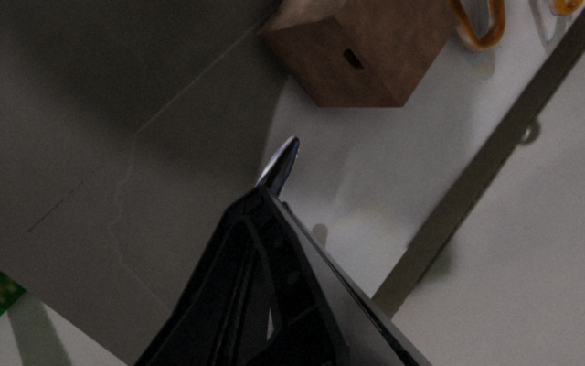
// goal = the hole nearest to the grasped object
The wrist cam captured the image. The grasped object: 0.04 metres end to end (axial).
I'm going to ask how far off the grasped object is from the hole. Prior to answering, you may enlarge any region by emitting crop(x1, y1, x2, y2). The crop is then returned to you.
crop(210, 10, 420, 220)
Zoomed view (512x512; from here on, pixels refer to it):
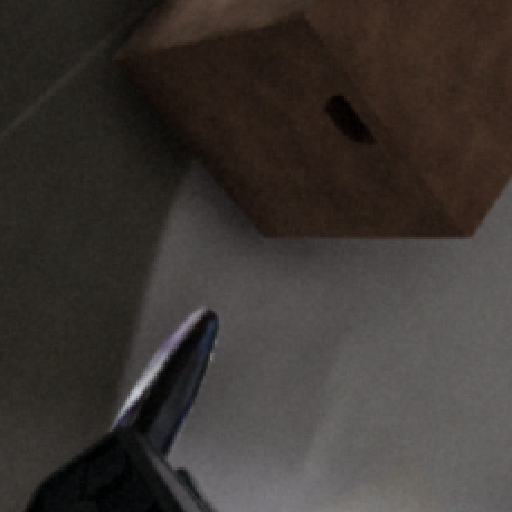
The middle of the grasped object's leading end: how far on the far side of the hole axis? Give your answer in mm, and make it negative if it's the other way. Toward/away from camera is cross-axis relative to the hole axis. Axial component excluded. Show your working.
Leading end at (204, 312), hole at (347, 121)
Gap along the axis ≈ 33.6 mm
Pushed straight in, it lands at (350, 113)
Its miss has a component of 7.9 px to the near side
Scale that way ≈ 4.06 px/mm
Offset = 7.9 / 4.06 = 1.9 mm
Final answer: -1.9
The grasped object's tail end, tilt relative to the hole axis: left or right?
right
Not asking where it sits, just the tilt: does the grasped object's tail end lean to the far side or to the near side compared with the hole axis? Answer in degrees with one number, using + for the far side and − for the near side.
-11
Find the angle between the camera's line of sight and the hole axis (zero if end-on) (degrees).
60
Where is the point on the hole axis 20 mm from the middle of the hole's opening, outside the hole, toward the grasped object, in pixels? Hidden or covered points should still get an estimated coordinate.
(263, 235)
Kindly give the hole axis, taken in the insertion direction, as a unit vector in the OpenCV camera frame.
[0.56, -0.79, 0.27]
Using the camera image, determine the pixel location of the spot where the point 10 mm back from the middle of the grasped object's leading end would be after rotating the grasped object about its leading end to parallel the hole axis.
(157, 376)
